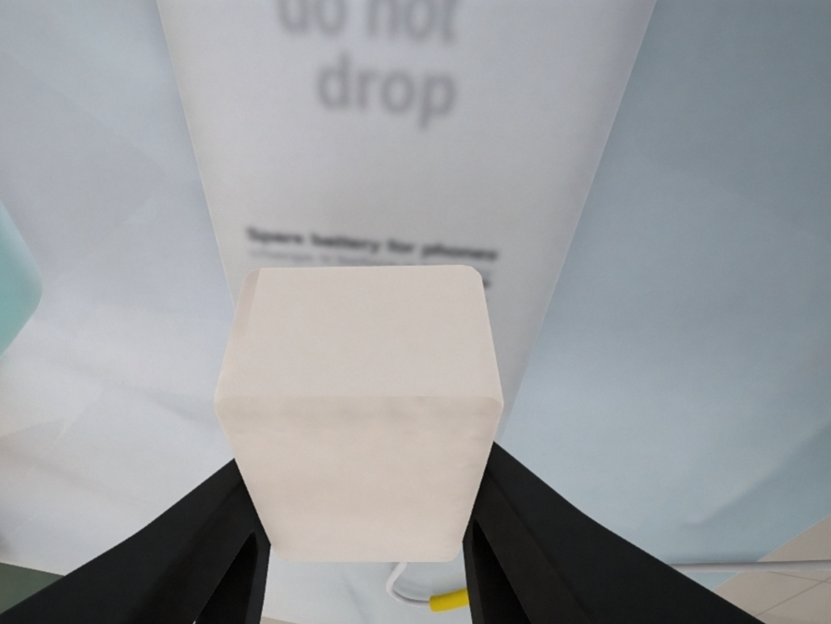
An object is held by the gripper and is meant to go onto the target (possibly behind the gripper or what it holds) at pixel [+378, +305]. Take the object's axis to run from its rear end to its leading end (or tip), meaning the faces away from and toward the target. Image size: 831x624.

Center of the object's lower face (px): x=363, y=380
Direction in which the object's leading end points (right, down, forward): [0.03, -0.77, 0.63]
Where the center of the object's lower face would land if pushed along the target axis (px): x=380, y=304
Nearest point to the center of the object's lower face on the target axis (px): x=361, y=381
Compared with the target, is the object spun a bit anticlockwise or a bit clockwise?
anticlockwise
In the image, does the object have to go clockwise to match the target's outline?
Yes.
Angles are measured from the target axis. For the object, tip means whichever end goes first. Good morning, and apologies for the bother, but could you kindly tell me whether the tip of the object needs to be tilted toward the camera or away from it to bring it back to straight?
Away
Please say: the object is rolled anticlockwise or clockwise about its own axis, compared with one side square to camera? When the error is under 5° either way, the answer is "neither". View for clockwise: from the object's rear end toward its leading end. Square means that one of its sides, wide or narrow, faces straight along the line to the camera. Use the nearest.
neither
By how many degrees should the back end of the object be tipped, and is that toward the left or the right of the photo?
8.9°, toward the left.
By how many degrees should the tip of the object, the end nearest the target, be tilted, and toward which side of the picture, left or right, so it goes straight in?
8.9° to the right
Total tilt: 9.2°
